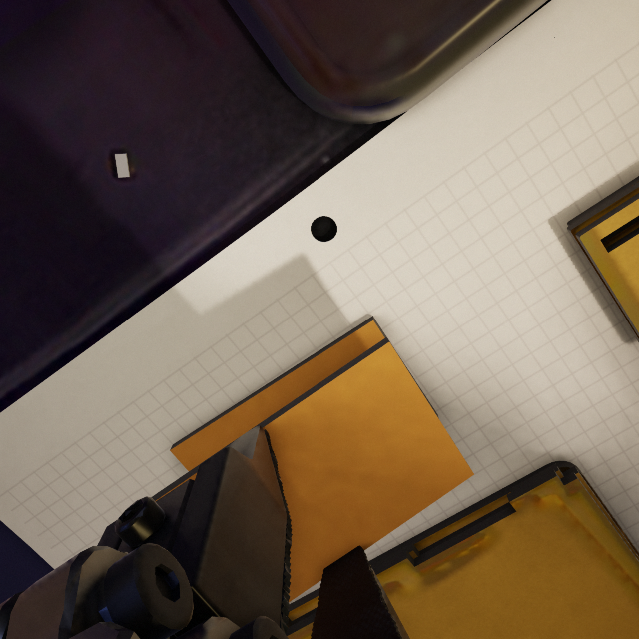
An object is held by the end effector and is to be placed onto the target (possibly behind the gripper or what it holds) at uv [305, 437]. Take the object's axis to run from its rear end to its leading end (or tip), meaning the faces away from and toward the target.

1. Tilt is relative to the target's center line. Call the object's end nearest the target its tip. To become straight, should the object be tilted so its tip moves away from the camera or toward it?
It should be tilted so its tip moves toward the camera.
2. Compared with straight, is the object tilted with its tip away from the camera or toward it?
It's tilted with its tip away from the camera.
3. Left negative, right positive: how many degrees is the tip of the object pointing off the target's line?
-6°
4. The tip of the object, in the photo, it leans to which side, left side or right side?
left
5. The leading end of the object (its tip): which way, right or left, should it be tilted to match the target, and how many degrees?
Right, 6°
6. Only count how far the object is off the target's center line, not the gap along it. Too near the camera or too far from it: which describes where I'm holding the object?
Too near the camera.
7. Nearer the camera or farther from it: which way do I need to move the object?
Farther from it.
